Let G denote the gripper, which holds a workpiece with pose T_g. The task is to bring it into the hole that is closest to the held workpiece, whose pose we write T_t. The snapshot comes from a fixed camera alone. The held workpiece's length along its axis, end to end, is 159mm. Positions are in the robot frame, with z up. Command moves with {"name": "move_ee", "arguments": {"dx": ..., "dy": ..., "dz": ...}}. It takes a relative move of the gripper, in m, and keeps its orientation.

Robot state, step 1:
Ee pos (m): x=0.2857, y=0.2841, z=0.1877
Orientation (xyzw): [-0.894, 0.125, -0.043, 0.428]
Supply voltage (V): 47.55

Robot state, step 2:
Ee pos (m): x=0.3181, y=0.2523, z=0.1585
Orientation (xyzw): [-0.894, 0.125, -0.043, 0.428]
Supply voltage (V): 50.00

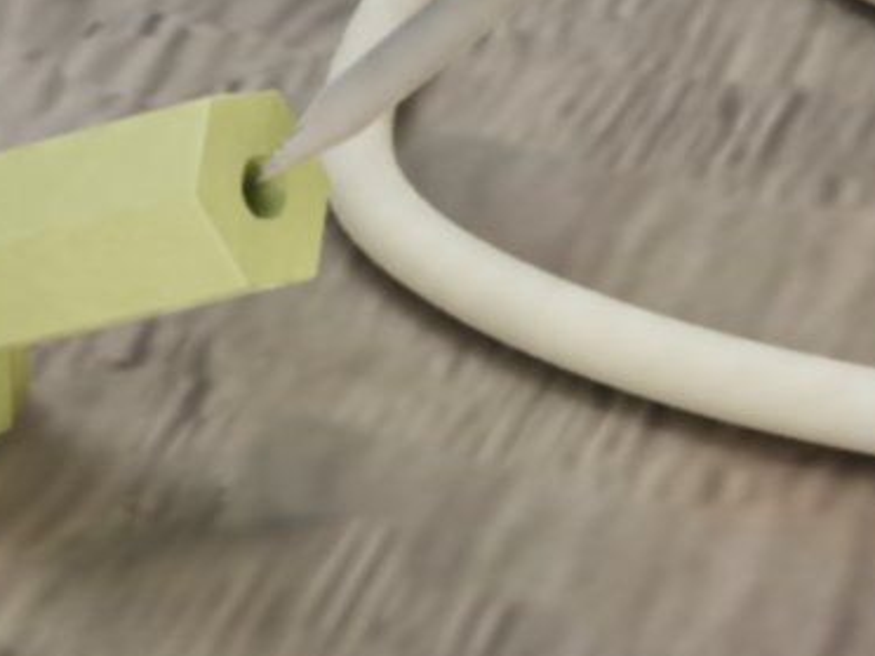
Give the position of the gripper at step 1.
x=0.2857, y=0.2841, z=0.1877
